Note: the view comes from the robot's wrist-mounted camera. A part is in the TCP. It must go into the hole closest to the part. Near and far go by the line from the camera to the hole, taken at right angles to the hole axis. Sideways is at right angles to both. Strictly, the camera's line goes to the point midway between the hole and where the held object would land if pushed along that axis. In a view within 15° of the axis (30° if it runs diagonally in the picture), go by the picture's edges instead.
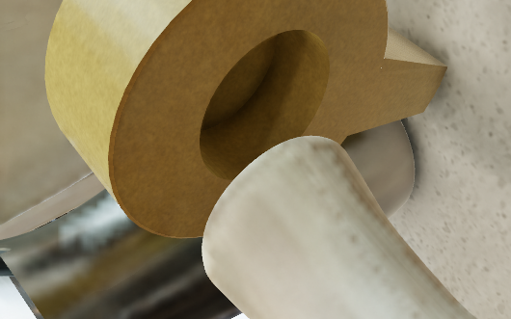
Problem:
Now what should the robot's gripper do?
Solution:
Move the part 18.2 mm up in the image and 11.9 mm away from the camera. Then slide it straight in.
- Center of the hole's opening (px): (267, 109)
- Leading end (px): (265, 203)
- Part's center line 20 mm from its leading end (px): (318, 258)
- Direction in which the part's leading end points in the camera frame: [-0.64, -0.59, 0.50]
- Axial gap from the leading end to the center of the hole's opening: 27.8 mm
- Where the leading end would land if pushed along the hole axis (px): (203, 138)
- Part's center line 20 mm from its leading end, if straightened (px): (318, 258)
